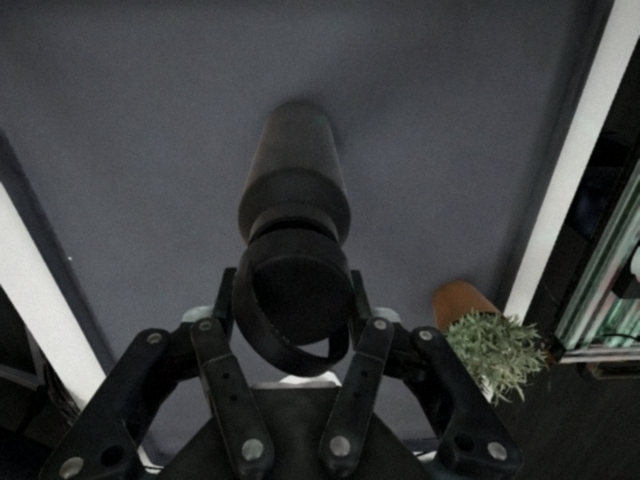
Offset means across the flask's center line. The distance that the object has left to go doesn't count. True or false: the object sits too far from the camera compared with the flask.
True

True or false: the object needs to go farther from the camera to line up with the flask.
False
